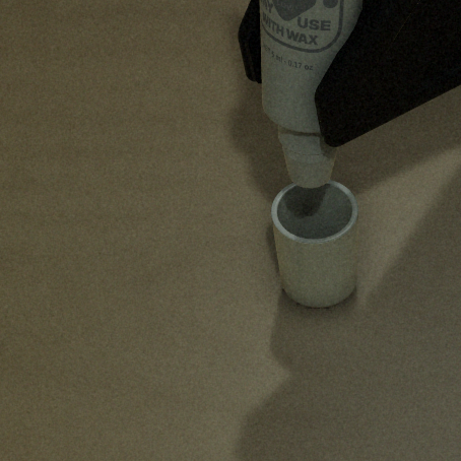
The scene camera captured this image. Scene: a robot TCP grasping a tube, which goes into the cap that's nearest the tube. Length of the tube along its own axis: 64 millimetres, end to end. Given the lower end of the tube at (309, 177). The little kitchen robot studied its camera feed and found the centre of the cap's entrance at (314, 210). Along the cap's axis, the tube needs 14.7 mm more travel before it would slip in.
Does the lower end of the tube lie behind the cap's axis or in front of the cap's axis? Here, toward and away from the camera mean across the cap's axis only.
in front
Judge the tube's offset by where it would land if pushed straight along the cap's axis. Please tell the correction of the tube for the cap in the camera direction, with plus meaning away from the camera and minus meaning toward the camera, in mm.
+5.5 mm
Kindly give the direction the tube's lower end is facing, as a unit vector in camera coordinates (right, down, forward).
[0.08, 0.78, 0.62]
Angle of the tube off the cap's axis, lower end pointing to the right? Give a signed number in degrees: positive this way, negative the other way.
-4
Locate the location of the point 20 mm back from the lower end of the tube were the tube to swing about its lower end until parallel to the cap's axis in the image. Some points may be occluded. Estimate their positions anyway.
(303, 94)
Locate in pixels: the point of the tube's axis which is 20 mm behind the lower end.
(310, 82)
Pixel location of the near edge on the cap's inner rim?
(316, 238)
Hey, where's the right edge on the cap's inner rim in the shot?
(352, 207)
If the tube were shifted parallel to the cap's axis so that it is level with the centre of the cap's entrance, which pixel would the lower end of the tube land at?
(314, 234)
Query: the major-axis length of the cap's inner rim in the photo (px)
75
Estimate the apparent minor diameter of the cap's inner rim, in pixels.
56
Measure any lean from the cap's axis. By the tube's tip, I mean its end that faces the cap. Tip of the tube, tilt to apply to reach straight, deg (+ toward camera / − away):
-8°
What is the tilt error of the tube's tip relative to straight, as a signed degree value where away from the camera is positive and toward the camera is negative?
-8°
